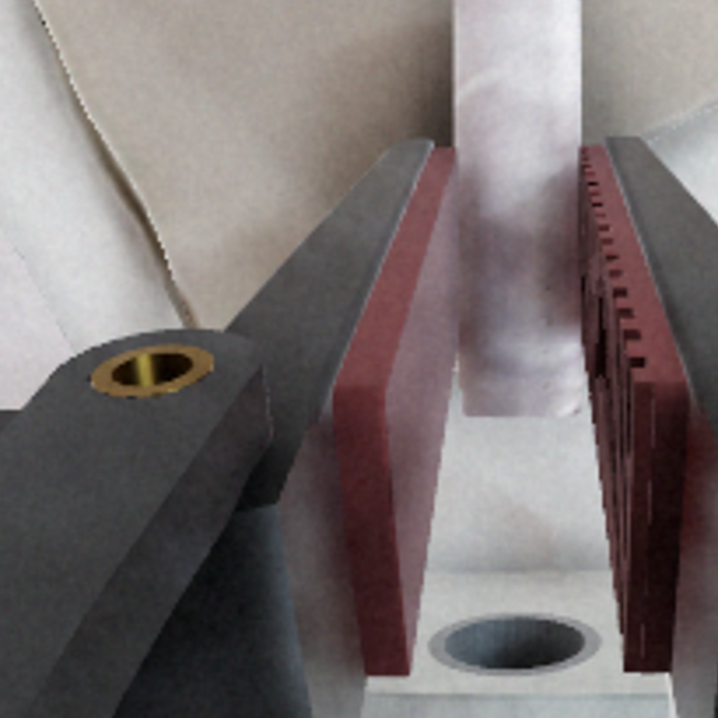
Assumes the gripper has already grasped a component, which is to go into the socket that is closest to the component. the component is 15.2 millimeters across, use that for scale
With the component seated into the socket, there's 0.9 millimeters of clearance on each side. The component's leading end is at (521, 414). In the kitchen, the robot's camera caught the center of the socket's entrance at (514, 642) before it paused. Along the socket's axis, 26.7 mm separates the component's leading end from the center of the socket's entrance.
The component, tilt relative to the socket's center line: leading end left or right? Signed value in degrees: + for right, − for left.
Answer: -1
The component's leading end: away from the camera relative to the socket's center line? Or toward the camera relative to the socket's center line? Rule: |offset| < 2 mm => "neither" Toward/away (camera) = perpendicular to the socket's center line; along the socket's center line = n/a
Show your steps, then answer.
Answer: Leading end at (521, 414), socket at (514, 642)
Gap along the axis ≈ 26.7 mm
Pushed straight in, it lands at (527, 626)
Its miss has a component of 15.6 px away from the camera
Scale that way ≈ 2.96 px/mm
Offset = 15.6 / 2.96 = 5.3 mm
So: Away
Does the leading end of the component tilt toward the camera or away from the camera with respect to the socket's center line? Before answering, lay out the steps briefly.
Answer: If it were straight, the component would be seen about 81° from end-on
It's seen about 86° from end-on
Its tail end leans 86 - 81 = 5° away from the camera, so its leading end points toward the camera
So: Toward
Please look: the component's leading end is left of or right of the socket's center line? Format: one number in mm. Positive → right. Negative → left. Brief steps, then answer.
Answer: Leading end at (521, 414), socket at (514, 642)
Gap along the axis ≈ 26.7 mm
Pushed straight in, it lands at (527, 626)
Its miss has a component of 13.8 px right
Scale that way ≈ 8.22 px/mm
Offset = 13.8 / 8.22 = 1.7 mm
So: 1.7
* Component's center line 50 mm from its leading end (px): (516, 3)
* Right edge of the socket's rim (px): (585, 639)
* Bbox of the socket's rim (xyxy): [443, 617, 585, 669]
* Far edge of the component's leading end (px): (520, 409)
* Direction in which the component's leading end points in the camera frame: [0.01, 1.00, 0.03]
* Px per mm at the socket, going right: 8.4
